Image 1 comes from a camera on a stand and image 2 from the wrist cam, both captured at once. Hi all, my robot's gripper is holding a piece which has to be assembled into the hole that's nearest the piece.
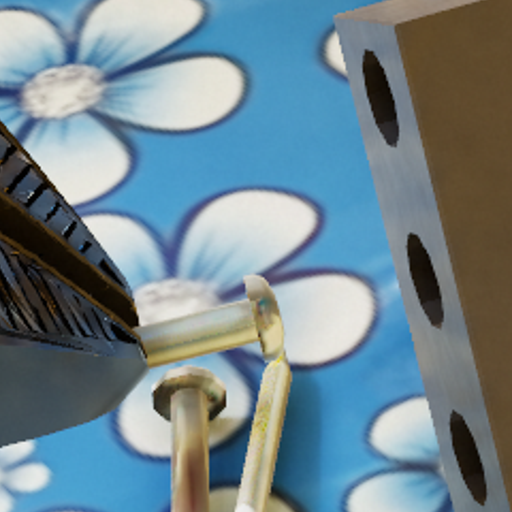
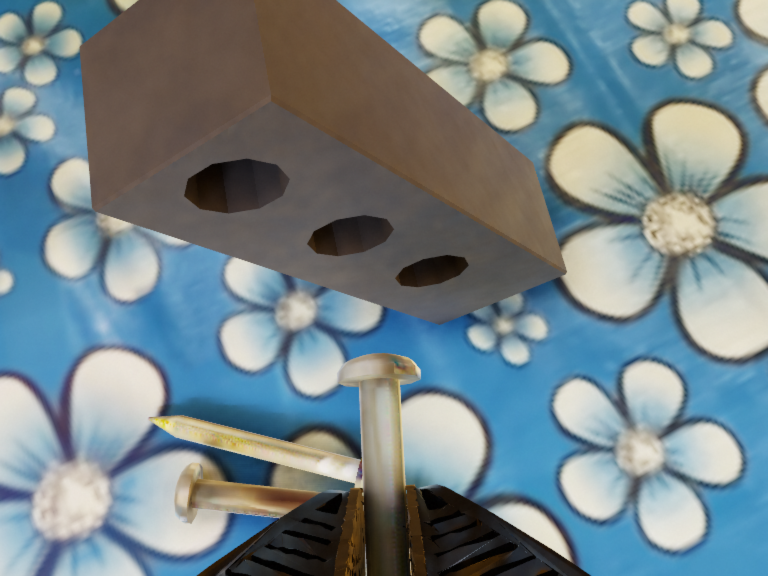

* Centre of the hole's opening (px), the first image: [424, 280]
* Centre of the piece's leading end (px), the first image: [280, 313]
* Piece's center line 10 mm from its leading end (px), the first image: [204, 332]
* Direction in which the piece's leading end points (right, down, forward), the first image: [0.97, -0.25, 0.00]
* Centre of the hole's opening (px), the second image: [350, 236]
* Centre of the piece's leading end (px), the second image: [378, 356]
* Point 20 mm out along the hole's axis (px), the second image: [376, 361]
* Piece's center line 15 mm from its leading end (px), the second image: [383, 466]
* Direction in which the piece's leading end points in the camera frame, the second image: [-0.05, -0.96, 0.28]
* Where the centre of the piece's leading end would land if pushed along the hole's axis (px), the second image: [351, 230]
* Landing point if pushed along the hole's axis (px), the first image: [424, 270]

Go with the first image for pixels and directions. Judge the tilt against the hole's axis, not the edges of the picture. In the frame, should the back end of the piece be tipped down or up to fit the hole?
down

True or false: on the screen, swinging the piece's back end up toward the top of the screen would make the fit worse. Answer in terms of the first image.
True

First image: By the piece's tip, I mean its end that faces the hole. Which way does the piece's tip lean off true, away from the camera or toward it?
Toward

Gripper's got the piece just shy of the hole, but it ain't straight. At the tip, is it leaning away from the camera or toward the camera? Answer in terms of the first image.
Toward

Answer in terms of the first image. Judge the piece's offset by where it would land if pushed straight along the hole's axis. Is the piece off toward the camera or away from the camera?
toward the camera

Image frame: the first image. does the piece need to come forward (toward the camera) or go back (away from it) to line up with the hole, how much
back, 1.6 mm

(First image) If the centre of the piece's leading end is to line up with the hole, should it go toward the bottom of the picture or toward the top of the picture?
Down

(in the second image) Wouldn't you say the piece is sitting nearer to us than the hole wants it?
Yes
